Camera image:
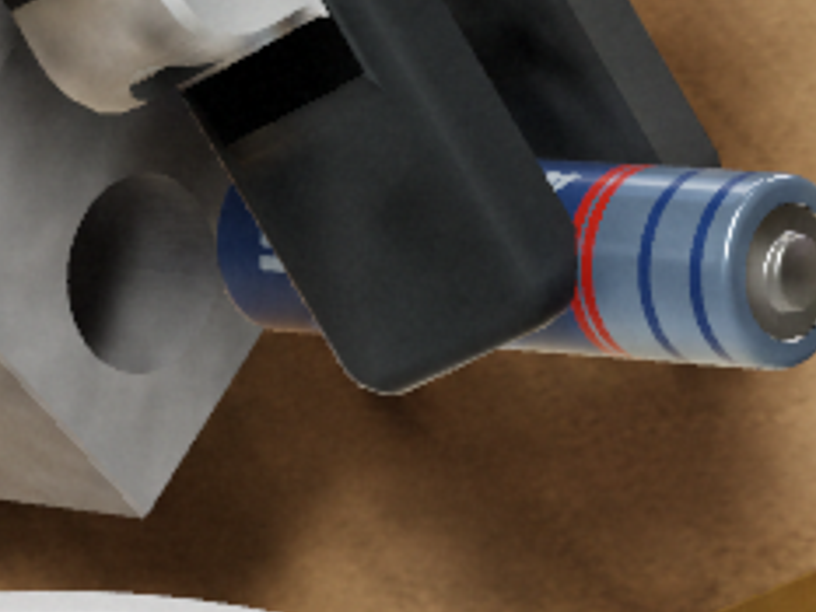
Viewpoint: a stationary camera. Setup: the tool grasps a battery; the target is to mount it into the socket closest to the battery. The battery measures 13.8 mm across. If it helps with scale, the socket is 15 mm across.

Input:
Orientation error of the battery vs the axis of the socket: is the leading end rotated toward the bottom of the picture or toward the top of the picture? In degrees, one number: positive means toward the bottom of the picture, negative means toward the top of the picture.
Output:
+1.3

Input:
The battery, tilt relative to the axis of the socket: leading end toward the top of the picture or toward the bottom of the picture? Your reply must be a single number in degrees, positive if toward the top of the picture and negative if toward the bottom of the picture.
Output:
-1.3

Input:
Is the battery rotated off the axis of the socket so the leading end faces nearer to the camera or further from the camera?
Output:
nearer

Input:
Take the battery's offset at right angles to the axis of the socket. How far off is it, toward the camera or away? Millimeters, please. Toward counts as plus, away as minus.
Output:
-3 mm

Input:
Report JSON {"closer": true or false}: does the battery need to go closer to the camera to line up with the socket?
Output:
{"closer": true}
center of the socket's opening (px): (142, 273)
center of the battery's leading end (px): (276, 237)
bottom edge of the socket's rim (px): (132, 374)
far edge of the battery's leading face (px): (339, 243)
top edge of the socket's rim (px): (152, 173)
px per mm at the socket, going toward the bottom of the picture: 13.4
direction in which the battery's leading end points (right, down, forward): [-0.75, -0.06, 0.66]
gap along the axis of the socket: 11 mm
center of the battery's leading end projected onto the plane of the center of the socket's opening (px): (179, 227)
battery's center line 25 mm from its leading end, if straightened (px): (515, 260)
